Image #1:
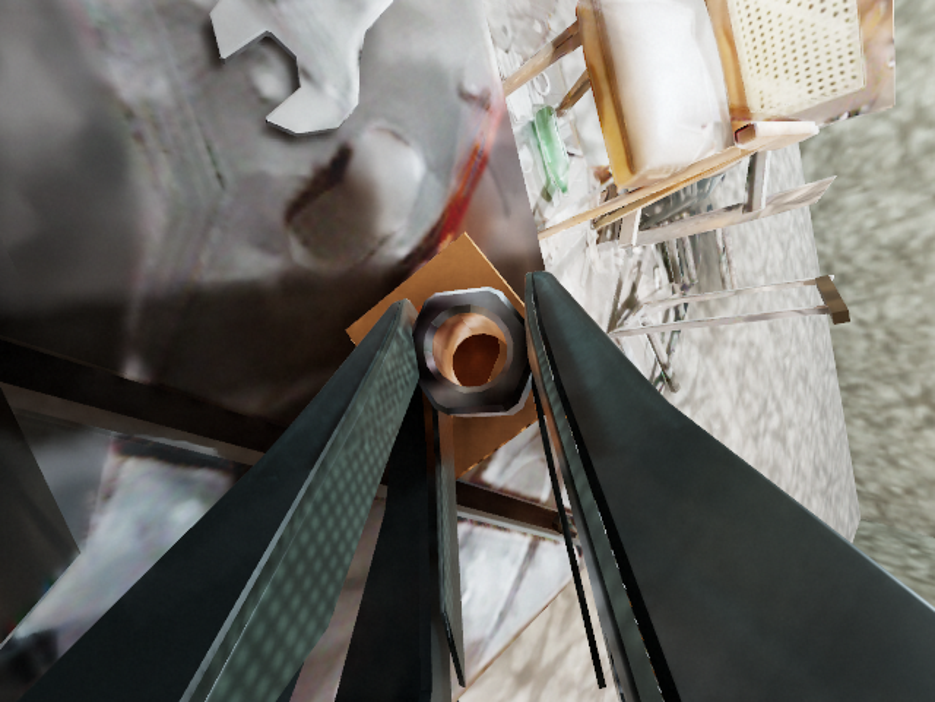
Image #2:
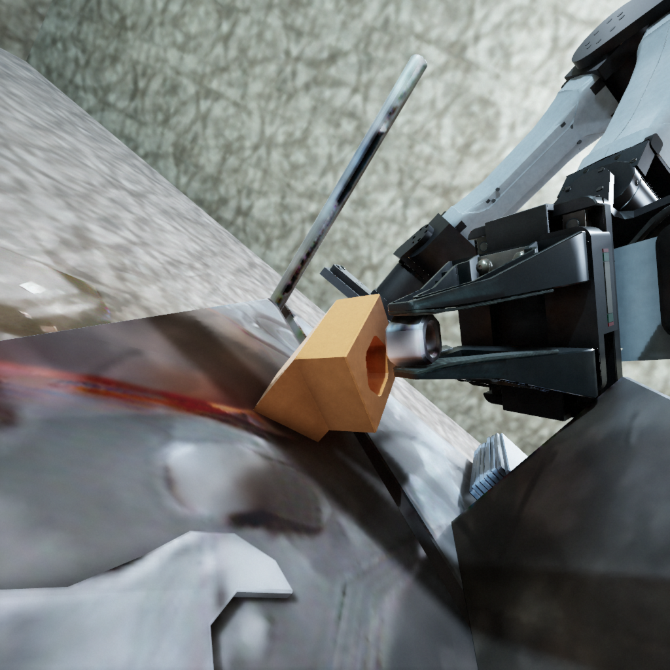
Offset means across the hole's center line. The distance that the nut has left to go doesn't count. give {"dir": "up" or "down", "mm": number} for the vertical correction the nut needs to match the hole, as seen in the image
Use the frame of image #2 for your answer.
{"dir": "down", "mm": 9.9}
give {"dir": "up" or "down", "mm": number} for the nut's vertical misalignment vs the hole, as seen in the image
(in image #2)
{"dir": "up", "mm": 9.9}
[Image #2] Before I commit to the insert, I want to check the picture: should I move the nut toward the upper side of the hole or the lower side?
Move it toward the lower side in the picture.
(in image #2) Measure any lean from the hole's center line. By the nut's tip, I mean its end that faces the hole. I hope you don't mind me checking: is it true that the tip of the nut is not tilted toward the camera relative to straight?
Yes
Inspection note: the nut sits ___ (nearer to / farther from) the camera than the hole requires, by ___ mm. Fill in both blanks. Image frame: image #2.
Farther from, 3.8 mm
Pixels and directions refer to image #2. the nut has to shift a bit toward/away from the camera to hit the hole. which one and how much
toward, 3.8 mm
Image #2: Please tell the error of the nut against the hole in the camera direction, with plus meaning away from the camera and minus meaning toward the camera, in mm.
+3.8 mm
